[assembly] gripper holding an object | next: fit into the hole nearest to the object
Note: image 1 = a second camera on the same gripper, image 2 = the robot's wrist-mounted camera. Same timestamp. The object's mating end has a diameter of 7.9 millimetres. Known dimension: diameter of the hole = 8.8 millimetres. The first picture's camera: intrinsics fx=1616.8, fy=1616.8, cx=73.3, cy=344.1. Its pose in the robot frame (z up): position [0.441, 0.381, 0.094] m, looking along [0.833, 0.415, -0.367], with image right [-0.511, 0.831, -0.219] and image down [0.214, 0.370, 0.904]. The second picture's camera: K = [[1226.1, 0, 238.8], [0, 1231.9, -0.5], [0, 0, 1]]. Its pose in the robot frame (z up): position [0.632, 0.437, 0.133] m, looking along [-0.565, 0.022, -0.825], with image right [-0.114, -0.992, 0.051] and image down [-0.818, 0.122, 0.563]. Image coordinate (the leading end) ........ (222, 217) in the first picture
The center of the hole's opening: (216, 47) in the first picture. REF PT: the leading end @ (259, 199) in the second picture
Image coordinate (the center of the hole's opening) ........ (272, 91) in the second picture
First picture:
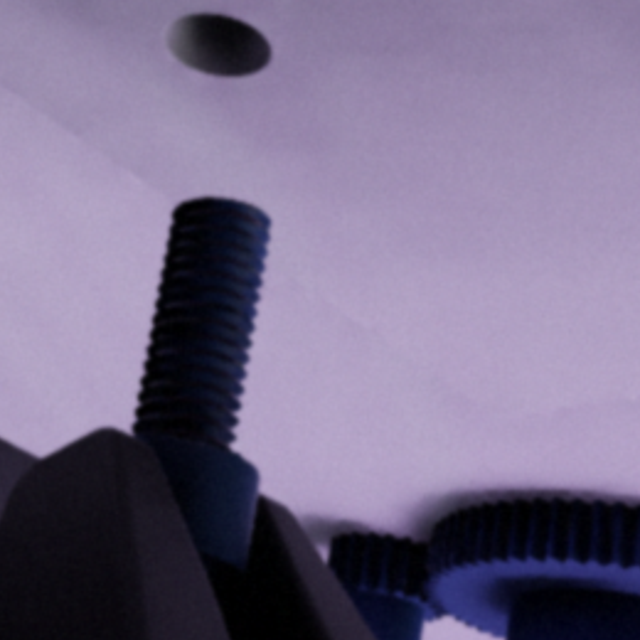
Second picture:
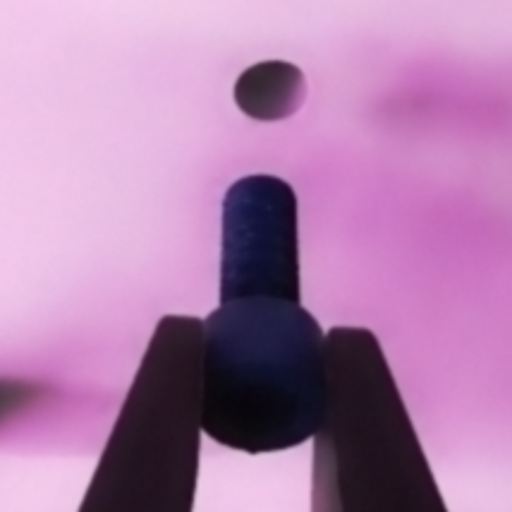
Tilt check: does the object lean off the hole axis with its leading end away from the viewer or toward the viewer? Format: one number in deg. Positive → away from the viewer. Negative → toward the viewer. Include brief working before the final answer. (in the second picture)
If it were straight, the object would be seen about 44° from end-on
It's seen about 42° from end-on
Its rear end leans 44 - 42 = 2° toward the viewer, so its leading end points away from the viewer
Final answer: 2
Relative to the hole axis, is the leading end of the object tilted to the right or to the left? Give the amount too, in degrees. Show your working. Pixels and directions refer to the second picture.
Leading end at (259, 199)
20 mm back along its center line: (260, 341)
If it were straight, that would be at (273, 346)
The difference has a component of 12.5 px to the left
At about 10.56 px/mm, that's 12.5 / 10.56 = 1.2 mm
Its rear end leans asin(1.2 / 20) = 3° that way, so its leading end points to the right
Final answer: right, 3°
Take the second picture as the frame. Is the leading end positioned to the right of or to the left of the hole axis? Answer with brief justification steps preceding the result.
Leading end at (259, 199), hole at (272, 91)
Gap along the axis ≈ 15.5 mm
Pushed straight in, it lands at (251, 107)
Its miss has a component of 22.8 px to the left
Scale that way ≈ 8.45 px/mm
Offset = 22.8 / 8.45 = 2.7 mm
Final answer: left
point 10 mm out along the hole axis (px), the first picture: (193, 151)
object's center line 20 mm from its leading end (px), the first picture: (179, 459)
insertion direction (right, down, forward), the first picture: [0.22, -0.90, 0.37]
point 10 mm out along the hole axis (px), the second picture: (279, 148)
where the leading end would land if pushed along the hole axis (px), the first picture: (257, 53)
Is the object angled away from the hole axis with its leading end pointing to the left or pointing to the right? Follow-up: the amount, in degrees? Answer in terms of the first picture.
left, 2°
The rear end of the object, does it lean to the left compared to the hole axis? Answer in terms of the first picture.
no
